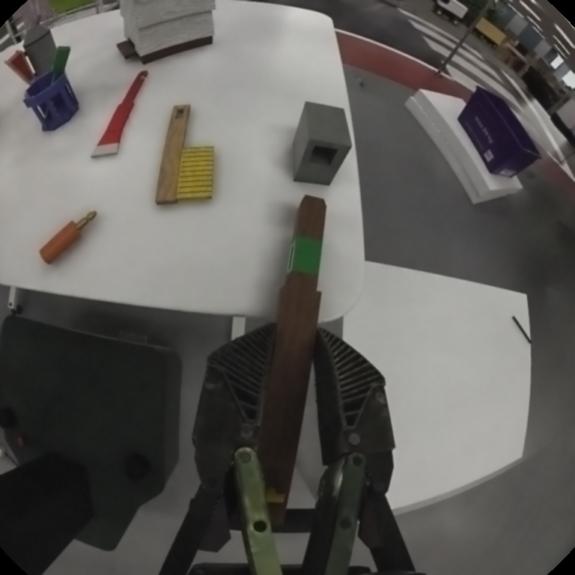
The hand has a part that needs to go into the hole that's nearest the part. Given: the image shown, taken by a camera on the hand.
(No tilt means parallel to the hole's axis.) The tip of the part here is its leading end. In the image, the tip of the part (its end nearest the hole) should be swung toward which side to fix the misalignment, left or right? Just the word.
left

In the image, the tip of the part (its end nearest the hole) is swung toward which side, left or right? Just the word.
right

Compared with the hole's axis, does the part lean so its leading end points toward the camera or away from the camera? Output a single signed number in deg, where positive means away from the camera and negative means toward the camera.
-1

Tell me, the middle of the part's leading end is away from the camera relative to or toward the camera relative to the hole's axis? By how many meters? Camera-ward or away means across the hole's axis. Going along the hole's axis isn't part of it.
Away, 0.0060 m
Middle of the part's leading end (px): (311, 201)
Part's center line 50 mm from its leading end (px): (302, 274)
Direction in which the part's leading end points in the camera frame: [0.15, -0.97, 0.20]
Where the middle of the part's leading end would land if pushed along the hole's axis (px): (309, 162)
